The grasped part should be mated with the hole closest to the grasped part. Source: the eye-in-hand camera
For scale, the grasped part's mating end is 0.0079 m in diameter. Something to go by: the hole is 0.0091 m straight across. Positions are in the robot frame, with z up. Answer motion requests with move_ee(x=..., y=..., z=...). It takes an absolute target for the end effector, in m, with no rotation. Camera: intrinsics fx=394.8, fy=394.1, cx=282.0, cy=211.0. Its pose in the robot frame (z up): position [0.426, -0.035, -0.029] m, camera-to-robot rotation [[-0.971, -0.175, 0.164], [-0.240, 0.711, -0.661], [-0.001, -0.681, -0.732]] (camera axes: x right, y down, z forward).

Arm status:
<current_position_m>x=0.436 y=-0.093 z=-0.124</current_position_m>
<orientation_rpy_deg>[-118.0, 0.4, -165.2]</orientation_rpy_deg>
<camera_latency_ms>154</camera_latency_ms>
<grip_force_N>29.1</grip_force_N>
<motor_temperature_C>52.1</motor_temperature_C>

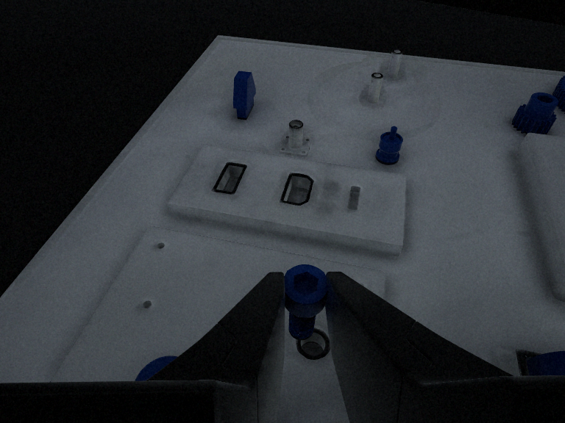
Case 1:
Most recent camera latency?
154 ms
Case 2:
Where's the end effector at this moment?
x=0.436 y=-0.093 z=-0.124
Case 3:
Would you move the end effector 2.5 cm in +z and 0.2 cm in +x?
move_ee(x=0.438, y=-0.093, z=-0.099)
